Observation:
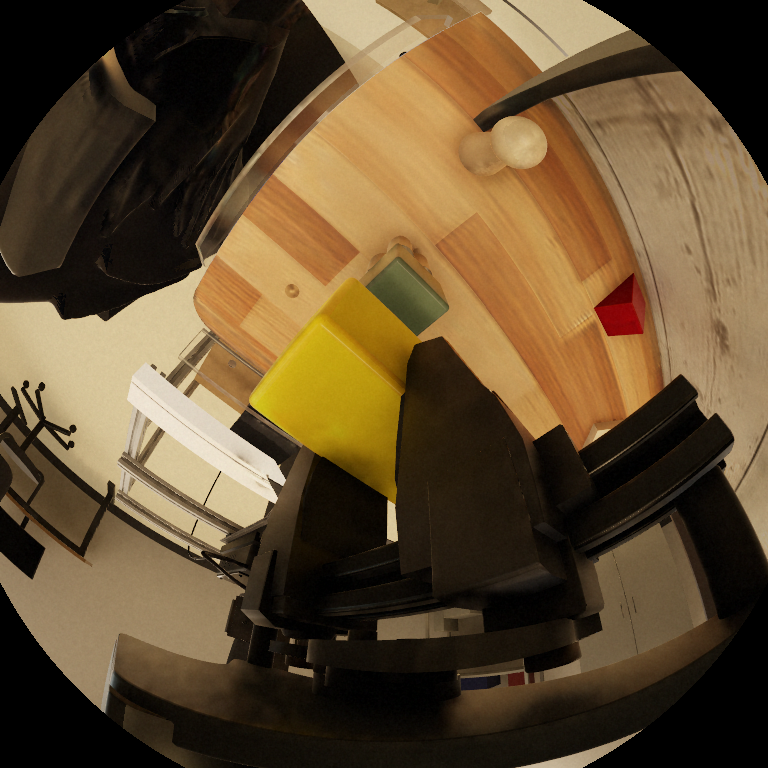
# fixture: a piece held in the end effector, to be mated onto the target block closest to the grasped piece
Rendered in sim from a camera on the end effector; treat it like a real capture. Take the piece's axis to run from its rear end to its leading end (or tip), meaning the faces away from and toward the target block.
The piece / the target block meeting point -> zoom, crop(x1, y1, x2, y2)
crop(230, 140, 580, 490)
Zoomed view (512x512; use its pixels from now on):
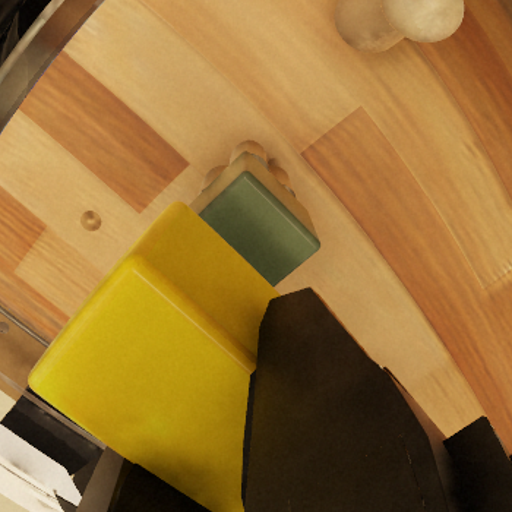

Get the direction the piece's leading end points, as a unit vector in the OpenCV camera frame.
[0.10, -0.56, 0.82]

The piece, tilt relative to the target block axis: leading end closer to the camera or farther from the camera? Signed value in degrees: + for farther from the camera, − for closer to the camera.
3

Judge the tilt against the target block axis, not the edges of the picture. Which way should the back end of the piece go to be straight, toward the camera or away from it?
Away from the camera, by 3°.

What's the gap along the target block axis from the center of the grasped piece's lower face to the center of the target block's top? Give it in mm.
32.4 mm

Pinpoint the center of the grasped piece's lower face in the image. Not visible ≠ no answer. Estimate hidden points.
[243, 351]

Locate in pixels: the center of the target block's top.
[245, 246]

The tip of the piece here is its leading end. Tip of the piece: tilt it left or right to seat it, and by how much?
Left by 3°

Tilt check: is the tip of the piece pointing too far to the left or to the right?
right

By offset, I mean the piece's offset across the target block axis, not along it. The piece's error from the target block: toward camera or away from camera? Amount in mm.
Away from camera, 8.7 mm.

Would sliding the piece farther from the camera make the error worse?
Yes

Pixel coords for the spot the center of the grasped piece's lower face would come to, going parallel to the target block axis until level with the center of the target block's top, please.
[244, 277]

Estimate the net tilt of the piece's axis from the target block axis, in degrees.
4°

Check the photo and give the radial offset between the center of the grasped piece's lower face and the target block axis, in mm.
8.7 mm
